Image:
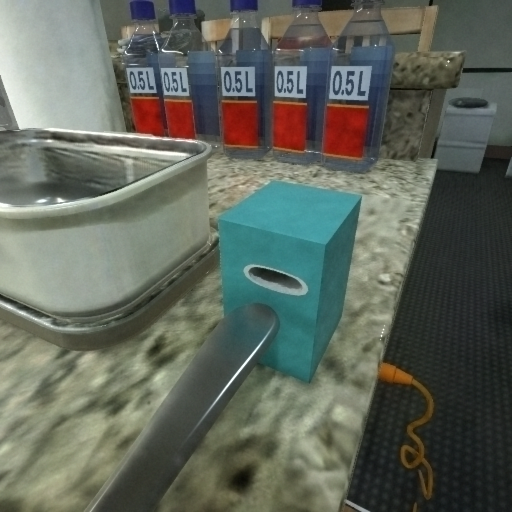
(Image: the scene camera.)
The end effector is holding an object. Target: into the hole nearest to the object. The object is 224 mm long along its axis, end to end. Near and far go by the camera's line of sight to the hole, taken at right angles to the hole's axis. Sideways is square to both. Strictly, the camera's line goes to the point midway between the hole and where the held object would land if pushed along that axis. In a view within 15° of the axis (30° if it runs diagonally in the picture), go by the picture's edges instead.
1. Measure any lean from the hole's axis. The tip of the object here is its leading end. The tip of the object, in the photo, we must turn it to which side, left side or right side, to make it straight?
right
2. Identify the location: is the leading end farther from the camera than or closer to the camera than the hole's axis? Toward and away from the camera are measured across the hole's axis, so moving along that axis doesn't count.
farther
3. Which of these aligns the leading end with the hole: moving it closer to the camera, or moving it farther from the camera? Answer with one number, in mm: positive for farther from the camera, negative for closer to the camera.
-8.2
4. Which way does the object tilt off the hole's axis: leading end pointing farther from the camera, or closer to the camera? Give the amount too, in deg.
9.8 degrees farther
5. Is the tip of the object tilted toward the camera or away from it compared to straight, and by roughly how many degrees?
Away from the camera, 9.8°
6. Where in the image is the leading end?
[263, 306]
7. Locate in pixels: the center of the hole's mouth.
[274, 280]
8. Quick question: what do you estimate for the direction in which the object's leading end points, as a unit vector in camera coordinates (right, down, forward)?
[0.37, -0.36, 0.86]
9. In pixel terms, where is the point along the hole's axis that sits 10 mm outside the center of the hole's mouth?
[261, 295]
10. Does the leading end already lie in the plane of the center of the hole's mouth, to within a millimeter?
no
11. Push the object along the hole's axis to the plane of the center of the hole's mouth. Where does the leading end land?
[270, 298]
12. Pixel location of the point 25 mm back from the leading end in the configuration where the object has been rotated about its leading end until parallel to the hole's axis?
[226, 352]
